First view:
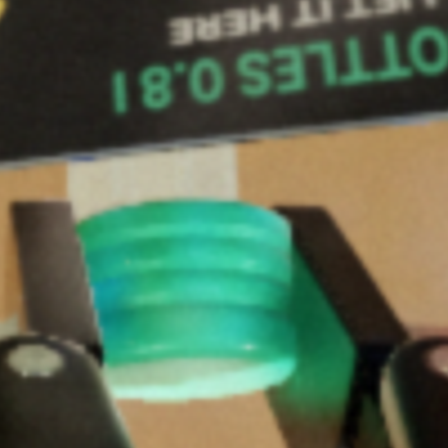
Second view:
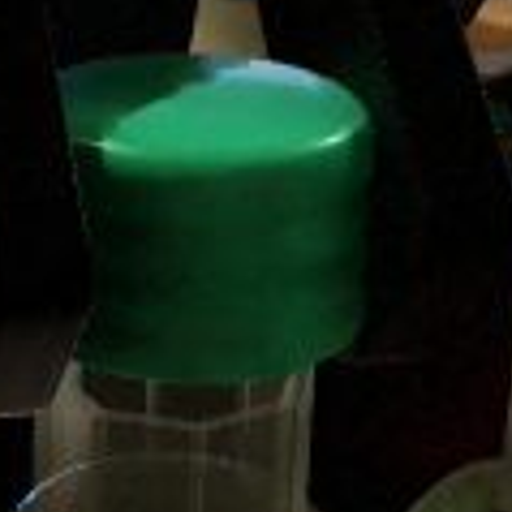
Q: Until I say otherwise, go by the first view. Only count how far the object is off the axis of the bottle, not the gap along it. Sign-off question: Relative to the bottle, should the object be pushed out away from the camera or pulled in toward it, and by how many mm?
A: Out away from the camera, 3.0 mm

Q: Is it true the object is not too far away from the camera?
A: Yes

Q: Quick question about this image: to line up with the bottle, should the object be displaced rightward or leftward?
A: It should be displaced leftward.

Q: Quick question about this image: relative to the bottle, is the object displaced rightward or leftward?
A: It's displaced rightward.
